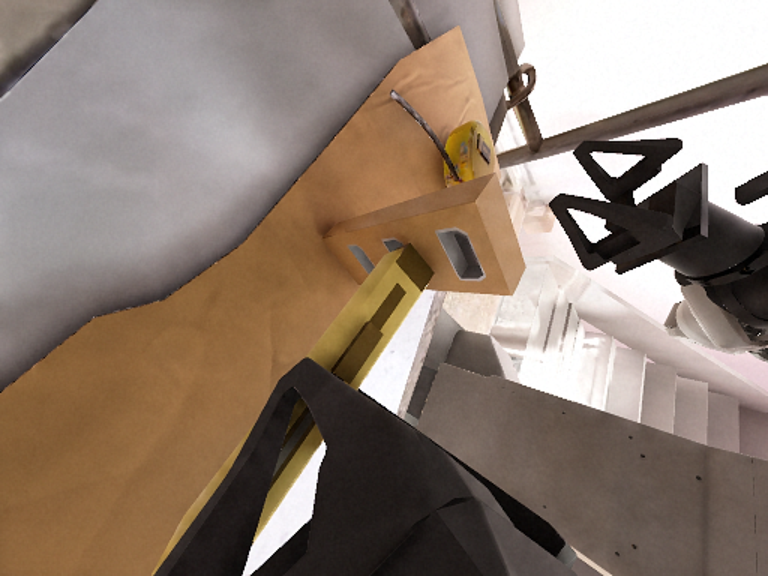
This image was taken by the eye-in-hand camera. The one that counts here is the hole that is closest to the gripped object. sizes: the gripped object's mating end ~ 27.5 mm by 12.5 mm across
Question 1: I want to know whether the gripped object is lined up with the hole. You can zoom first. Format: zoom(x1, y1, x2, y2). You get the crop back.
zoom(320, 190, 540, 410)
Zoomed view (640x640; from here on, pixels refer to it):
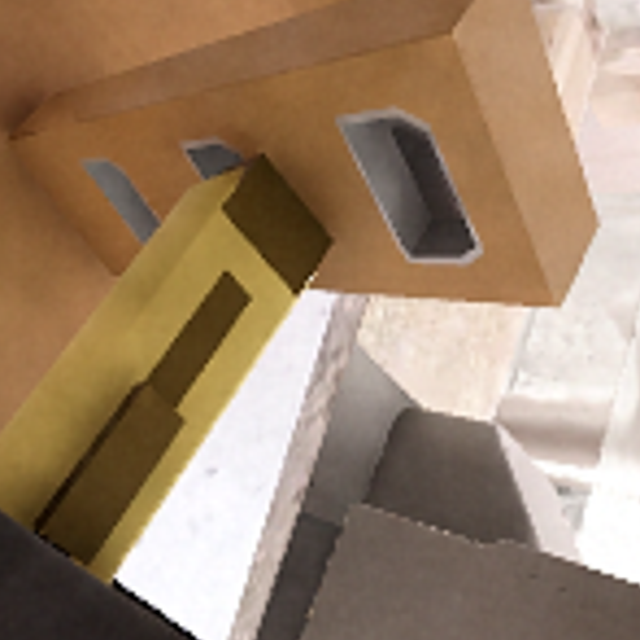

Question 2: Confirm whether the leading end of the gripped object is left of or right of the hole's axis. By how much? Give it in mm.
right, 5.7 mm

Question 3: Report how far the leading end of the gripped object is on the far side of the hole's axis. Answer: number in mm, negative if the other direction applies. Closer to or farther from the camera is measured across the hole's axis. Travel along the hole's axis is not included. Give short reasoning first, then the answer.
Leading end at [278, 204], hole at [243, 202]
Gap along the axis ≈ 1.2 mm
Pushed straight in, it lands at [281, 200]
Its miss has a component of 24.8 px towards the camera
Scale that way ≈ 2.9 px/mm
Offset = 24.8 / 2.9 = 8.6 mm
Answer: -8.6

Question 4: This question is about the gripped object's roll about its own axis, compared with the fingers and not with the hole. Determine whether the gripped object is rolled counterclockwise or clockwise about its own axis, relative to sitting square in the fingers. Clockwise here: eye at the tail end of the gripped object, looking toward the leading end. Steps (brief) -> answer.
Across its leading end, its midline runs from [242, 161] to [312, 245]
Square in the fingers, that would run from [249, 159] to [304, 246]
So it's rolled about 10° counterclockwise
Answer: counterclockwise

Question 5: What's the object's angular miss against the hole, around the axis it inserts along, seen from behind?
11 degrees counterclockwise

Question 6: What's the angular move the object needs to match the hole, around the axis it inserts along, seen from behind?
11 degrees clockwise

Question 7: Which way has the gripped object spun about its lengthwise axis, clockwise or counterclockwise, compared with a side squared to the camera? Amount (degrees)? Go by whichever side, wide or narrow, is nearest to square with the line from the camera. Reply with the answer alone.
clockwise, 24°

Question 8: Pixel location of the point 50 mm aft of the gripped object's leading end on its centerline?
[125, 416]

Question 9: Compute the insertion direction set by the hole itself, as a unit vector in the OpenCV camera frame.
[0.56, -0.71, 0.42]

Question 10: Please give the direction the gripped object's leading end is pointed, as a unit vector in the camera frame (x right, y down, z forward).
[0.54, -0.72, 0.43]
